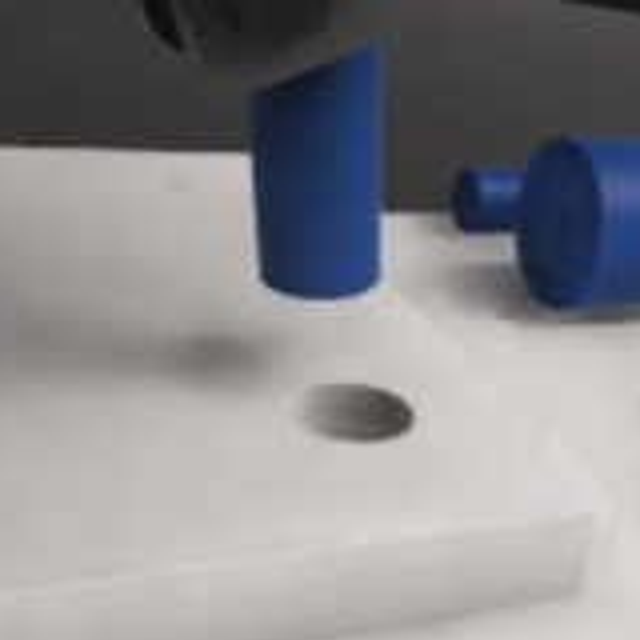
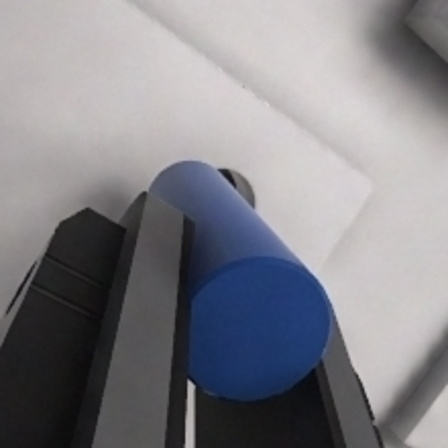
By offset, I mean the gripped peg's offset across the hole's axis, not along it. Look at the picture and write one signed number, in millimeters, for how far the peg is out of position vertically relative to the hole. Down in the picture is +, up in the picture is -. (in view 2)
-4.8 mm

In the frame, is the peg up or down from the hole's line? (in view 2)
It's up from the line in the frame.

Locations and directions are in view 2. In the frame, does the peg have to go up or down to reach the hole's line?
It has to go down in the frame.

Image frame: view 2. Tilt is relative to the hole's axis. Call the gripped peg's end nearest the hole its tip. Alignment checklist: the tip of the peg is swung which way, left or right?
right

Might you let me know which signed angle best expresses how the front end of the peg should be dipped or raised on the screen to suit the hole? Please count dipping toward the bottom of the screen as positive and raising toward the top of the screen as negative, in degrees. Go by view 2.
+2°

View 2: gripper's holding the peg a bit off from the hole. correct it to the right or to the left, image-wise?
to the right
